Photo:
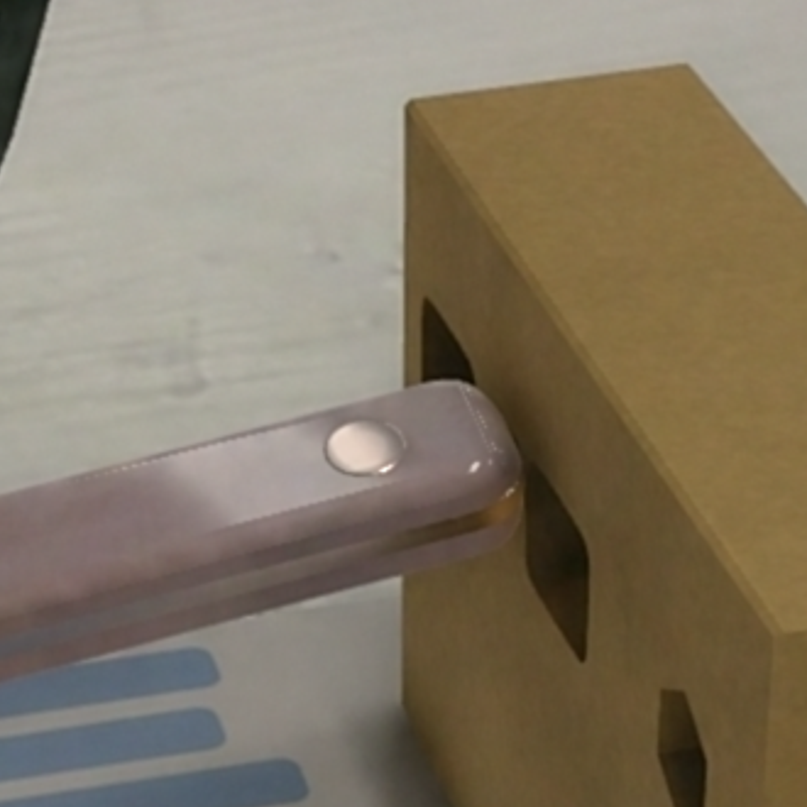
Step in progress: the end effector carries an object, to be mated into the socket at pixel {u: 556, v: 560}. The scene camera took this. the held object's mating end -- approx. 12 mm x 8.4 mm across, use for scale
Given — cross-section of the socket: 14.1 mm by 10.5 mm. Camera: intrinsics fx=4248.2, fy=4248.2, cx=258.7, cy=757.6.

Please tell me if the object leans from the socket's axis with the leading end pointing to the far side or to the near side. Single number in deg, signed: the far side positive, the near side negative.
-6
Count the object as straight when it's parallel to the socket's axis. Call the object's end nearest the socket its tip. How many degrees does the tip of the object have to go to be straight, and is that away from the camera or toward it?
6°, away from the camera
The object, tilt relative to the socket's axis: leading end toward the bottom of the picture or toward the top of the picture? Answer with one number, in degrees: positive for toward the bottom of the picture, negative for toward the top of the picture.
-6
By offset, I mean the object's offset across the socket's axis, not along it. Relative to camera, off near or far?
Far
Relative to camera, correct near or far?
Near
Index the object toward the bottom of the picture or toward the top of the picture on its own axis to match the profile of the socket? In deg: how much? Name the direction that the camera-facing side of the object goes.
Up, 11°
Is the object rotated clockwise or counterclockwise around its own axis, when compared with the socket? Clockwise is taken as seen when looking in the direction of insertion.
Clockwise
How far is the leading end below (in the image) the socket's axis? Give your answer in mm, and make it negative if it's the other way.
-8
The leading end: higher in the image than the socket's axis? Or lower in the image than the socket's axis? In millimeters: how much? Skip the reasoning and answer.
Higher, 8 mm
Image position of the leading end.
[518, 451]
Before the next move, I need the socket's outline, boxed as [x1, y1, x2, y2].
[524, 448, 591, 674]
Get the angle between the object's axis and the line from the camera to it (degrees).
80°
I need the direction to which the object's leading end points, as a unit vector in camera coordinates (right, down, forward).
[0.96, -0.26, 0.09]
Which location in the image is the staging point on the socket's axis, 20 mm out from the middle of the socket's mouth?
[284, 602]
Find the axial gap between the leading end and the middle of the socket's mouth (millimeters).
0 mm
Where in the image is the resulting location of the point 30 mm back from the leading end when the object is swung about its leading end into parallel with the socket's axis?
[112, 511]
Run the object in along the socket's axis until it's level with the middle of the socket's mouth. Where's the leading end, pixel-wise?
[521, 451]
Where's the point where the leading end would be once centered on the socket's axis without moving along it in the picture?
[553, 560]
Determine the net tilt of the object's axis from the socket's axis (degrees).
9°
